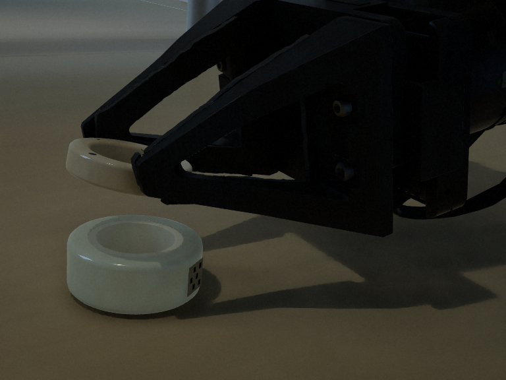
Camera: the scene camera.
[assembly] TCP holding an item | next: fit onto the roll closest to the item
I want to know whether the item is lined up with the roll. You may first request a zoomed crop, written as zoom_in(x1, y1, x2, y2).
zoom_in(0, 100, 280, 380)
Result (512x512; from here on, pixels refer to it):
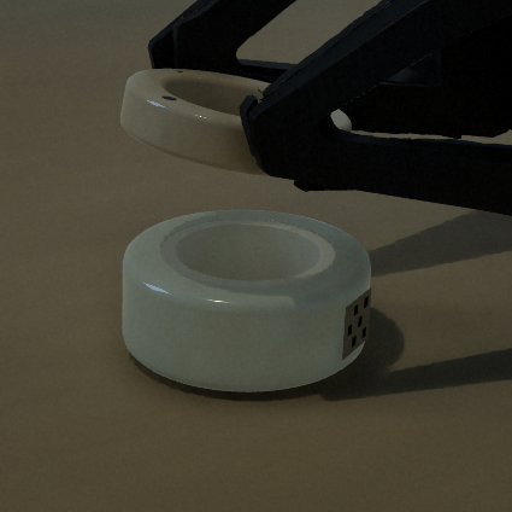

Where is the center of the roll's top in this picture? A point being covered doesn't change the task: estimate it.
(249, 250)

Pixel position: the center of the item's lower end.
(233, 143)

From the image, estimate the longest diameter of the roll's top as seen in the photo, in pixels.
246 px

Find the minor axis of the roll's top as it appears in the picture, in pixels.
95 px

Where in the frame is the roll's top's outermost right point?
(370, 253)

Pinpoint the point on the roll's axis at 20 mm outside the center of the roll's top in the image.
(253, 144)

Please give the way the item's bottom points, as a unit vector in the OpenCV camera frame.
[-0.23, 0.95, 0.22]

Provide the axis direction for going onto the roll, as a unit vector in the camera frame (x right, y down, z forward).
[-0.09, 0.94, 0.32]

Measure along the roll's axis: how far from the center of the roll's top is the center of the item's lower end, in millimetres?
20.7 mm

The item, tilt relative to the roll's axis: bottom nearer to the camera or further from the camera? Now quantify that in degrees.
Nearer, 4°

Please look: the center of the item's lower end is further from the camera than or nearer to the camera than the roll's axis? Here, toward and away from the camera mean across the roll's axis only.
Nearer

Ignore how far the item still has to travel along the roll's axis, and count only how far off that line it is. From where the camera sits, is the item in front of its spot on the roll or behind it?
in front
